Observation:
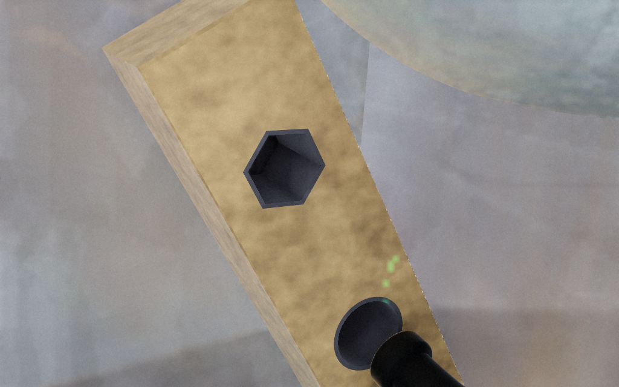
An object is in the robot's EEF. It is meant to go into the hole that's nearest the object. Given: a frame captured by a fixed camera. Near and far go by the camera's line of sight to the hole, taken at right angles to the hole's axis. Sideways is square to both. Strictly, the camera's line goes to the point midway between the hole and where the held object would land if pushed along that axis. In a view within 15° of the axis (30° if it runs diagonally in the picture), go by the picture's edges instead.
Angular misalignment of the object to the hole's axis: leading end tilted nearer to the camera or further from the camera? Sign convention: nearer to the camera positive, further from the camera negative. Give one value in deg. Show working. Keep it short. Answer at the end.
If it were straight, the object would be seen about 45° from end-on
It's seen about 59° from end-on
Its rear end leans 59 - 45 = 14° further from the camera, so its leading end points nearer to the camera
=> 14
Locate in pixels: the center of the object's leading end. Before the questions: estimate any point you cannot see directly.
(393, 354)
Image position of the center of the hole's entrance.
(368, 334)
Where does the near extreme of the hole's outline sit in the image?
(347, 316)
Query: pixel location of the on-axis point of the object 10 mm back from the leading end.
(417, 378)
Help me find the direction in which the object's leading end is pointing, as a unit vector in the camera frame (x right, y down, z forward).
[-0.56, -0.47, 0.68]
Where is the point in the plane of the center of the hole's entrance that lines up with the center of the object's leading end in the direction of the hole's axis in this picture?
(367, 333)
